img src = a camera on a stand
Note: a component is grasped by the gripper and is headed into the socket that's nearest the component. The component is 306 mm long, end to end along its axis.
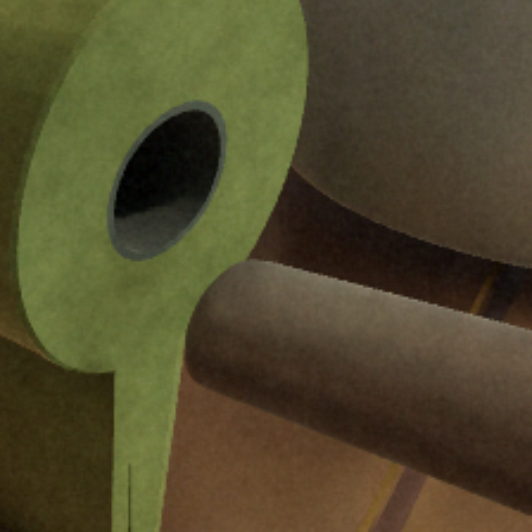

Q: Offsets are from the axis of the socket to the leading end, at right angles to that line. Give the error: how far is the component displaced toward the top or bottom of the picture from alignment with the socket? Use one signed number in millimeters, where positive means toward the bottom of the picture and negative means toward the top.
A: +9.3 mm

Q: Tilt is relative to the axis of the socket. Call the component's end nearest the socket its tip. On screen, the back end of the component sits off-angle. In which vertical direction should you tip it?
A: Down

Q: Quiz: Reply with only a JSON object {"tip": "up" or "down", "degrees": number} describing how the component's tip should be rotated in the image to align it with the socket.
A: {"tip": "up", "degrees": 3}

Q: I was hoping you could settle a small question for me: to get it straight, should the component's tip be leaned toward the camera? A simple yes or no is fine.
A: No

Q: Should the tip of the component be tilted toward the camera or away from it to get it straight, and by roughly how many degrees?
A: Away from the camera, 2°
